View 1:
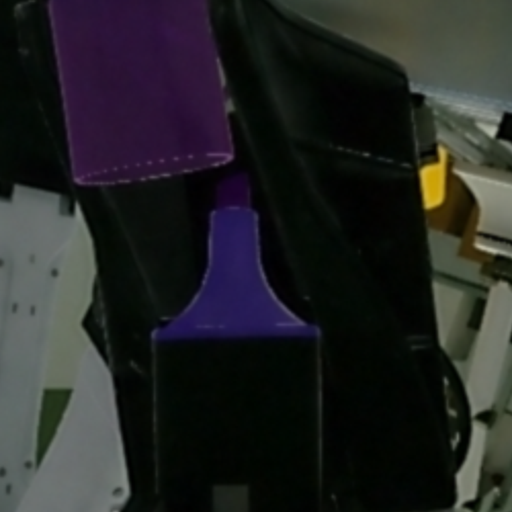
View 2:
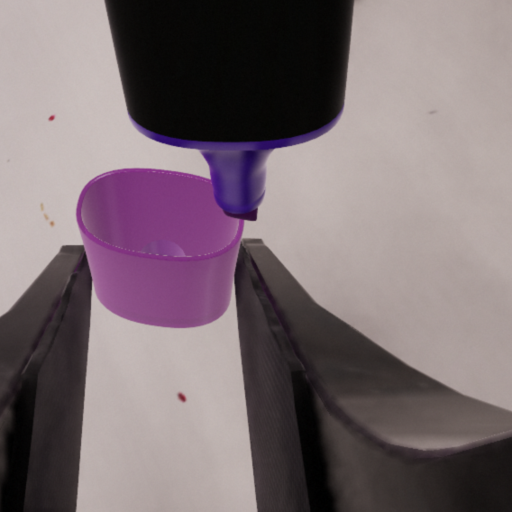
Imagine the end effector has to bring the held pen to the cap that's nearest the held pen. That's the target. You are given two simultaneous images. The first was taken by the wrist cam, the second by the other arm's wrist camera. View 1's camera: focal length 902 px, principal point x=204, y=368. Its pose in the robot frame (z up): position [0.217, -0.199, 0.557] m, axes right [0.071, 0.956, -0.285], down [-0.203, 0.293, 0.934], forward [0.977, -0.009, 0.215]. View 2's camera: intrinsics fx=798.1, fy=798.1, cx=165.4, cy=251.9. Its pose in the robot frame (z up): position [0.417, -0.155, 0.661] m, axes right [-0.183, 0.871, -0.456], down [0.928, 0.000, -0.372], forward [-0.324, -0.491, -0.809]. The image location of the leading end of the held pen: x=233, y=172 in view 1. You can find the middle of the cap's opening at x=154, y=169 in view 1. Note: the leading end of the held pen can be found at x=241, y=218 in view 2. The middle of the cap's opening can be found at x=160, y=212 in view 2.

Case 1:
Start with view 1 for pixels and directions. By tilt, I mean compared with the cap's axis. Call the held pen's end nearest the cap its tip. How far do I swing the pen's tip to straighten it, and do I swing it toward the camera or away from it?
5°, toward the camera
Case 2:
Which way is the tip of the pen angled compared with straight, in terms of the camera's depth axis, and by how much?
Away from the camera, 5°
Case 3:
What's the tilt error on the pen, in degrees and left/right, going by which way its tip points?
7° right
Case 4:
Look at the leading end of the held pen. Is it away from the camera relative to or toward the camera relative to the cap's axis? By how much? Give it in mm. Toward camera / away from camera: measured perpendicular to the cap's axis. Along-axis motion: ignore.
Toward, 0.9 mm
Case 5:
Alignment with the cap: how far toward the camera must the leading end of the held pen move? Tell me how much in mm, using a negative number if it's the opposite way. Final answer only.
-0.9
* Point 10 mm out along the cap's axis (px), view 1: x=163, y=229
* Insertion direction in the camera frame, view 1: [-0.15, -0.99, -0.07]
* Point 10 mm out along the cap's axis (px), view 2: x=158, y=179
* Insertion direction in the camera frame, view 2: [0.01, 0.45, 0.89]
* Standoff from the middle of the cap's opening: 2.5 mm
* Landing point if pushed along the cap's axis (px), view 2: x=240, y=226
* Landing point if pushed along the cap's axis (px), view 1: x=231, y=157
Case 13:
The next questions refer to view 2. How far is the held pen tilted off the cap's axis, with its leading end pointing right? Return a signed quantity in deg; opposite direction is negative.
6
